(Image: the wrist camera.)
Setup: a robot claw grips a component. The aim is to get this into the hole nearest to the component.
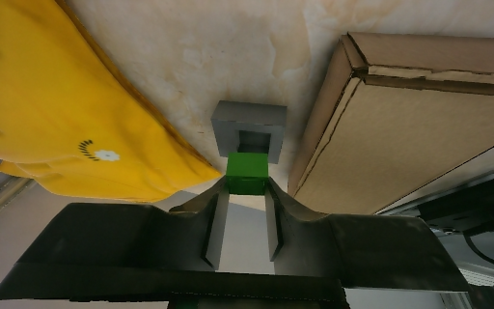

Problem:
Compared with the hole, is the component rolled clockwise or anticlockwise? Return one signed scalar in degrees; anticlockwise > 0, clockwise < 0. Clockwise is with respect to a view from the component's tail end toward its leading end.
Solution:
-2

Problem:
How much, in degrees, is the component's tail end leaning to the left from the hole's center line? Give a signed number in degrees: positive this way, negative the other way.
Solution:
-8

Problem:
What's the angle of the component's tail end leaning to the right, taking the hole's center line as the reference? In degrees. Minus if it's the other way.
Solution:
8

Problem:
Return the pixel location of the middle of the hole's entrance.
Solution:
(252, 144)

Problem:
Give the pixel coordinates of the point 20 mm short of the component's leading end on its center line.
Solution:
(246, 184)

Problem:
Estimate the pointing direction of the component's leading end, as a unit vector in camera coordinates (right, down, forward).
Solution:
[0.04, -0.78, 0.62]

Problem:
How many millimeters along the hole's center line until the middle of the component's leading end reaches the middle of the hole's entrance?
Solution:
26.6 mm

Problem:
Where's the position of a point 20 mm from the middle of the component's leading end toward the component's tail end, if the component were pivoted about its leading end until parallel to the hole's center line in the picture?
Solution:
(243, 183)

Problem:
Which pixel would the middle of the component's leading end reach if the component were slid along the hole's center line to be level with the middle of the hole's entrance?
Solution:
(252, 142)
